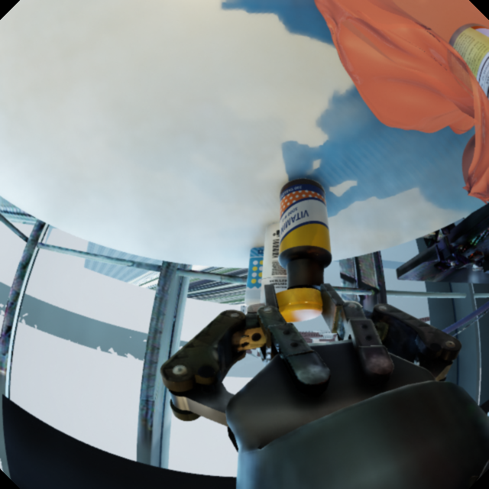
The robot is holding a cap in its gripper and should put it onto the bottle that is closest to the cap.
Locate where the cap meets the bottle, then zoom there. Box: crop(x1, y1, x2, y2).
crop(230, 240, 340, 350)
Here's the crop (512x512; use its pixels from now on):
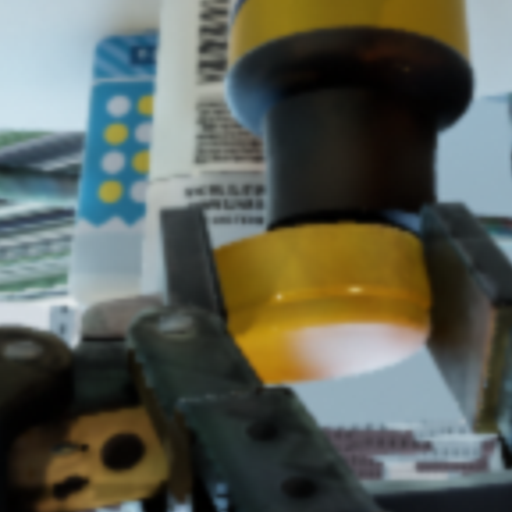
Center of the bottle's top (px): (350, 234)
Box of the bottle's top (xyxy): [263, 209, 438, 256]
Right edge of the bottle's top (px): (438, 234)
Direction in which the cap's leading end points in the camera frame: [-0.01, -0.84, 0.54]
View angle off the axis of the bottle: 74°
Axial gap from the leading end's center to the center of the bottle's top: 0.96 cm
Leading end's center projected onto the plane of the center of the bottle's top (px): (306, 213)
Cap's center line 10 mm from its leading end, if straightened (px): (302, 327)
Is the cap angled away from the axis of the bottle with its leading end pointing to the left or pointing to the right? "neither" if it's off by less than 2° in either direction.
Left
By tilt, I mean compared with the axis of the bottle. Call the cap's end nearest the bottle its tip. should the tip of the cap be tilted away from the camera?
no
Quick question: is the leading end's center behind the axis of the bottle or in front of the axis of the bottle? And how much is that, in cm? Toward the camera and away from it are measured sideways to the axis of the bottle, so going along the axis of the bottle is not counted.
Unclear from this view: probably between 1.90 cm in front and 0.90 cm in front. A closer look or another angle would help.
